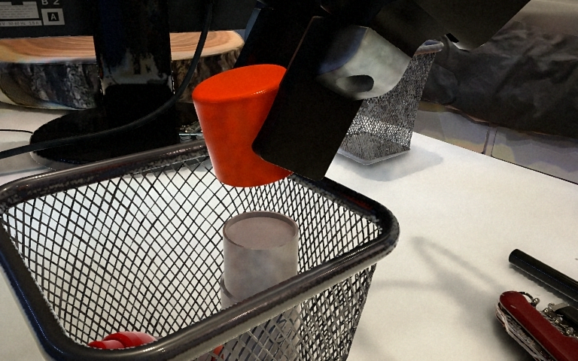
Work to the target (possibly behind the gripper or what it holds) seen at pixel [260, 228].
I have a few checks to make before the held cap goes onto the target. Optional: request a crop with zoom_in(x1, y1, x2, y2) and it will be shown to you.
zoom_in(140, 20, 420, 300)
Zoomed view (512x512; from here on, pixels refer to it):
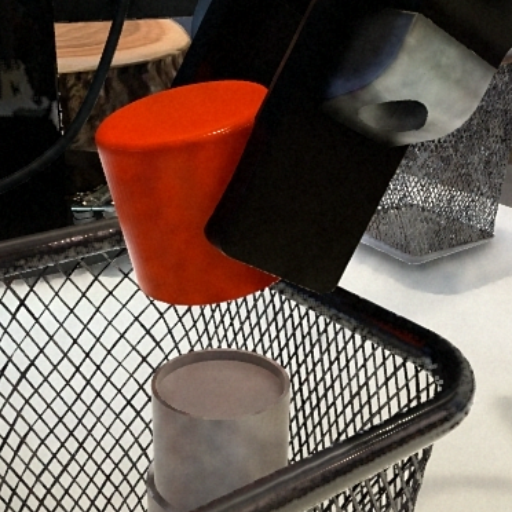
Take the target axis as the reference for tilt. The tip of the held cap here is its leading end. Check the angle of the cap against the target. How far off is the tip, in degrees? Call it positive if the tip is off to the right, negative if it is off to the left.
+12.8°
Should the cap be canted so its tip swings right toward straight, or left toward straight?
Left
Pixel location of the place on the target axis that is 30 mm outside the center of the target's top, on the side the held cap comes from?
(221, 214)
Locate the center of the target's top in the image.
(220, 381)
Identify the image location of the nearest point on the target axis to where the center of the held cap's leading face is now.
(221, 261)
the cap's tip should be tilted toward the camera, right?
yes
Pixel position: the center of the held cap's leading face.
(220, 260)
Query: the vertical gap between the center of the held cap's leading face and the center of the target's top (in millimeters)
21.9
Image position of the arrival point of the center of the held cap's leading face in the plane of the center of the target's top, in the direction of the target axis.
(220, 379)
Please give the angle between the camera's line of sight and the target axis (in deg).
59.3
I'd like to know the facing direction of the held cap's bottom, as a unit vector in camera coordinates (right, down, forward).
[0.19, 0.85, 0.50]
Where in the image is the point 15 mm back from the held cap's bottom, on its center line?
(199, 174)
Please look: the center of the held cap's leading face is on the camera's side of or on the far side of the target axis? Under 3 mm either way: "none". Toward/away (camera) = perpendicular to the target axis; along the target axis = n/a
none
